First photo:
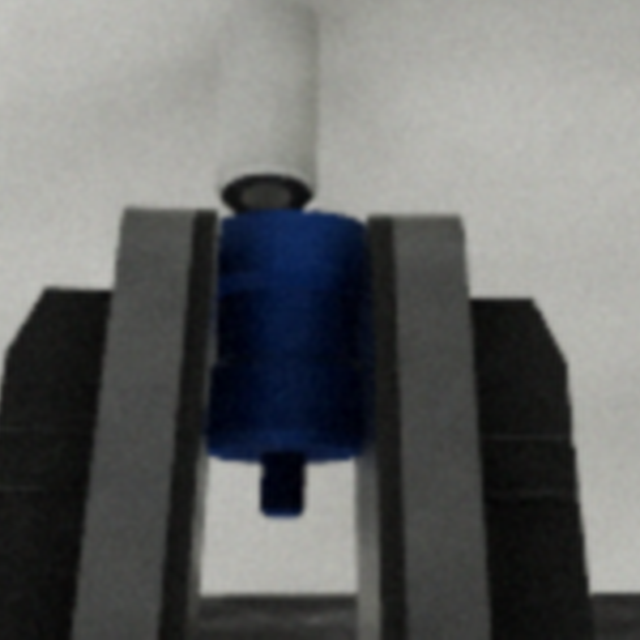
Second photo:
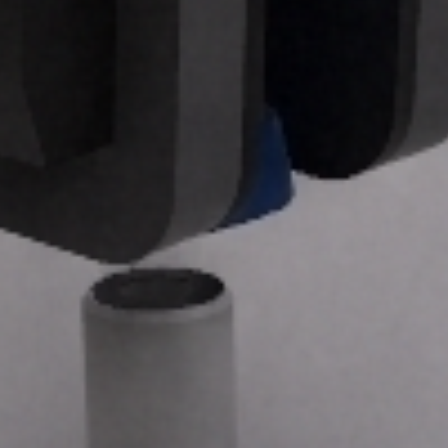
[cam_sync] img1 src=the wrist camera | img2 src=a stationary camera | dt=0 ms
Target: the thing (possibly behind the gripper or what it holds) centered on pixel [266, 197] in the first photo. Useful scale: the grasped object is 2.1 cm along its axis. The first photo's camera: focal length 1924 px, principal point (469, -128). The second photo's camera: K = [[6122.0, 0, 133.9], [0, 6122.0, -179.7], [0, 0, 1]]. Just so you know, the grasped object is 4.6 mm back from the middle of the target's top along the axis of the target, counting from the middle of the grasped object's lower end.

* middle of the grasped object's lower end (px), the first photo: (291, 229)
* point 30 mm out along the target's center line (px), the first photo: (253, 585)
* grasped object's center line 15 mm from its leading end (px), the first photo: (284, 435)
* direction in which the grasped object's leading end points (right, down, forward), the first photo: [-0.01, -0.91, 0.42]
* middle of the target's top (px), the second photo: (157, 287)
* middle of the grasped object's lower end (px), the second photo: (179, 224)
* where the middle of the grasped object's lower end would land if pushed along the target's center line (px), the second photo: (182, 309)
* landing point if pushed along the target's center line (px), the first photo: (292, 176)
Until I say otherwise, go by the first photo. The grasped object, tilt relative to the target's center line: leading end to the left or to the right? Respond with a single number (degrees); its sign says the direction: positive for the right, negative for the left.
+0.5
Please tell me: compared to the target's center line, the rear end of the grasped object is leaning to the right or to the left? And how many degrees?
left, 0.5°
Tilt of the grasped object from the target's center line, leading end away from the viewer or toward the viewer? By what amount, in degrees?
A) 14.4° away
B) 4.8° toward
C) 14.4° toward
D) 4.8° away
C
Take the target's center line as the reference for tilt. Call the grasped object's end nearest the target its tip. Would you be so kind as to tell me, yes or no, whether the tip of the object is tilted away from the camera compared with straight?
No
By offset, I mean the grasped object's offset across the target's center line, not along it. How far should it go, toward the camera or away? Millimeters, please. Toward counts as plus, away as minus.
-3.4 mm
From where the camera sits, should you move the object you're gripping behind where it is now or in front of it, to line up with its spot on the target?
Behind
